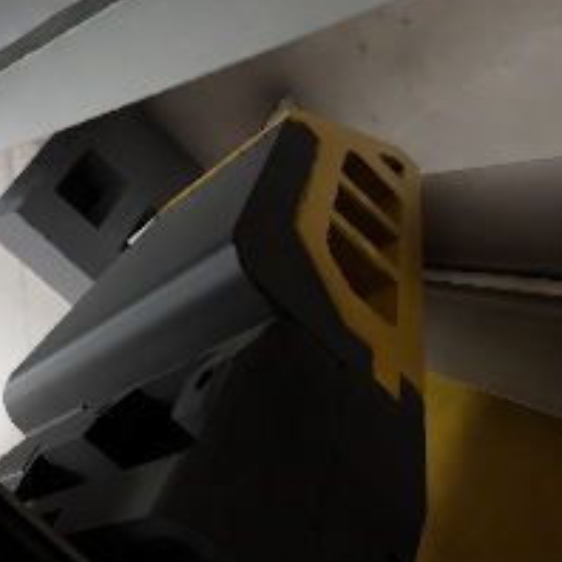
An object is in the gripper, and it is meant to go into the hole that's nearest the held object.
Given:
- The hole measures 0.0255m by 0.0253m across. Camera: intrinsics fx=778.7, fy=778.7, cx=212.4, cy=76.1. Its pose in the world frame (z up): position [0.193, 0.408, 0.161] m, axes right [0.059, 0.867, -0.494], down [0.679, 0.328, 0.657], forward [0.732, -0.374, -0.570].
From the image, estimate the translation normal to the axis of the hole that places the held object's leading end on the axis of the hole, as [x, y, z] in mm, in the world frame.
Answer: [0.0, 0.0, -0.4]
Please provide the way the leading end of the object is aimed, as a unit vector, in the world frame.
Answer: [0.80, -0.52, -0.29]
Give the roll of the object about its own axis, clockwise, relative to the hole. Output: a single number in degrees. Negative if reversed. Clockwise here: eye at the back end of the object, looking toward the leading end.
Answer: 10
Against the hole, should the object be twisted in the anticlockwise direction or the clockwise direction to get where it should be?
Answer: anticlockwise
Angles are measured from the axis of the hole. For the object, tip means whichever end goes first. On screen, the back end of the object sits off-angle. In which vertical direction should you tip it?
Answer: Up
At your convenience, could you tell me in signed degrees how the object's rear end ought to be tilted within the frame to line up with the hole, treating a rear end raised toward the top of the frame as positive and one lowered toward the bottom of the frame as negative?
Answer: +3°
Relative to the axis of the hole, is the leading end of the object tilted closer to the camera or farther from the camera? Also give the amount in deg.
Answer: farther, 20 deg
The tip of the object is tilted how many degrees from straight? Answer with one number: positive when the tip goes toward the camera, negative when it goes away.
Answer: -20°
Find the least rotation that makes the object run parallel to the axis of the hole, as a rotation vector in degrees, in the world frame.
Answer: [-12, -12, -11]
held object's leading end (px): (164, 244)
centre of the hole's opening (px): (155, 245)
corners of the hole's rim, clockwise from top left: (150, 203), (189, 241), (160, 287), (118, 249)
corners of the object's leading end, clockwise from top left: (127, 241), (167, 206), (200, 246), (161, 282)
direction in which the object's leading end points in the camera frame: [-0.26, 0.18, 0.95]
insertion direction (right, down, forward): [-0.56, 0.26, 0.79]
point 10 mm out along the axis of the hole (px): (167, 242)
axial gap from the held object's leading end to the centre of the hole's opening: 8 mm
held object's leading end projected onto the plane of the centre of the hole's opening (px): (154, 245)
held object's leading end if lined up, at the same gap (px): (165, 243)
